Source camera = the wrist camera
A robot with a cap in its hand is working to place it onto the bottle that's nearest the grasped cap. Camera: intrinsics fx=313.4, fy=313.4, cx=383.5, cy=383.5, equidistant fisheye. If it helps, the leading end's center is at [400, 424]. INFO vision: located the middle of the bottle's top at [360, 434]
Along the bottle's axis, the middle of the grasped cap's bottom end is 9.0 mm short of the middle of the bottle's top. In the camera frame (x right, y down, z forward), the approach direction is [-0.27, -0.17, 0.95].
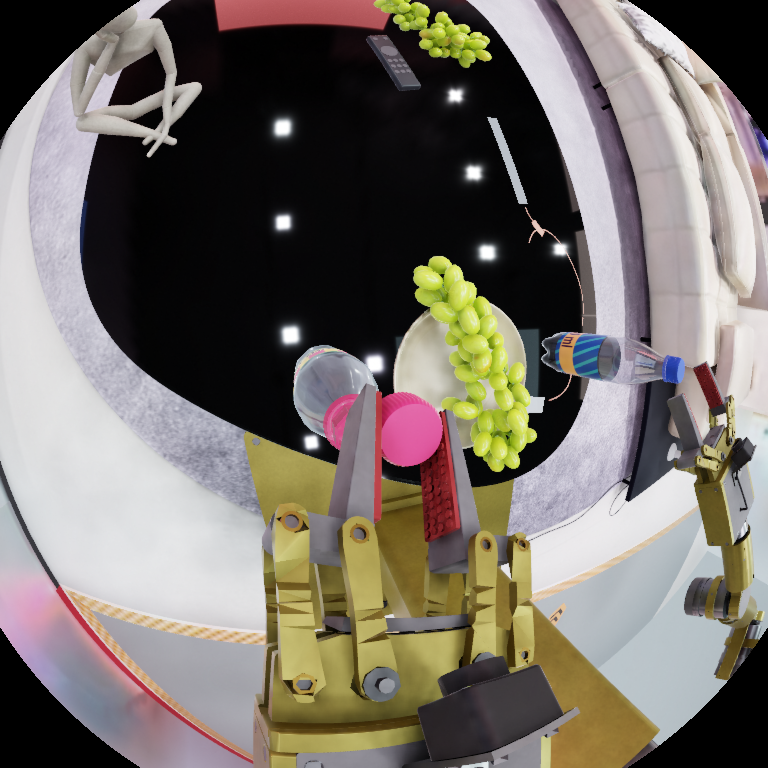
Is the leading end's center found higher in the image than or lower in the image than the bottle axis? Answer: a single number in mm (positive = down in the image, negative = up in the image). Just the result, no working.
-6.3
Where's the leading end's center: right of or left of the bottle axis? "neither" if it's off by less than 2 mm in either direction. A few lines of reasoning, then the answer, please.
Leading end at [400, 424], bottle at [360, 434]
Gap along the axis ≈ 9.0 mm
Pushed straight on, it lands at [394, 418]
Its miss has a component of 34.2 px right
Scale that way ≈ 2.04 px/mm
Offset = 34.2 / 2.04 = 16.8 mm
Answer: Right
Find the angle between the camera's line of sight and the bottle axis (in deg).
22°
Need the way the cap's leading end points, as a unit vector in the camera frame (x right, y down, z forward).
[-0.27, -0.18, 0.95]
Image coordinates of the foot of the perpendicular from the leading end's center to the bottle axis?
[364, 440]
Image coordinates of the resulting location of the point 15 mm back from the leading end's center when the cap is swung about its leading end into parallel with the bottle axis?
[411, 434]
